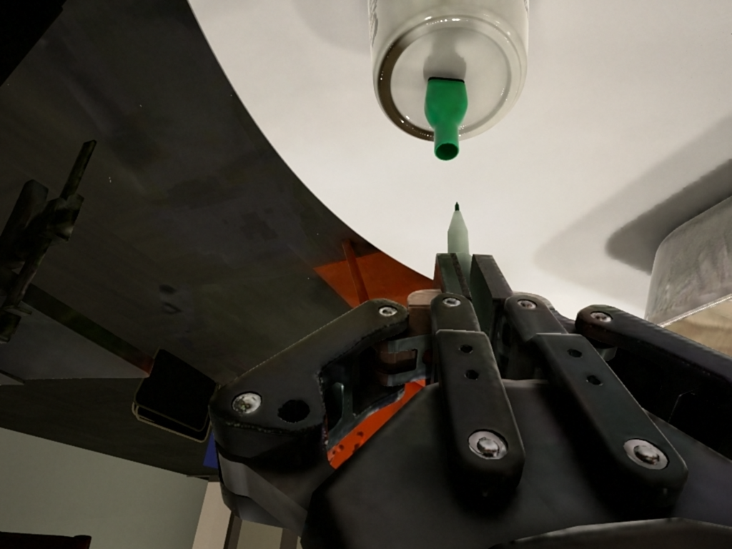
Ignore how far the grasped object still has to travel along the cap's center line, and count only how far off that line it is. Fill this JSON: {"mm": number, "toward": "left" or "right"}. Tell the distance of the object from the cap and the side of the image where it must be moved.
{"mm": 3.6, "toward": "left"}
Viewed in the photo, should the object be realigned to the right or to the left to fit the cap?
Left
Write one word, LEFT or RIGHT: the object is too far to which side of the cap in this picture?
RIGHT
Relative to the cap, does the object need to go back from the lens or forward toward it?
Forward toward the lens, 5.3 mm.
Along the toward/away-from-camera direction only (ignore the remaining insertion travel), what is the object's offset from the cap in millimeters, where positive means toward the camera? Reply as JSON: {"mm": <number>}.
{"mm": -5.3}
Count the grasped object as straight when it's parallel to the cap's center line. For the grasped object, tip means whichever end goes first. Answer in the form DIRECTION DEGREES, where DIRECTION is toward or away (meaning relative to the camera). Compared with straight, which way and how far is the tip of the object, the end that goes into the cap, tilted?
toward 14
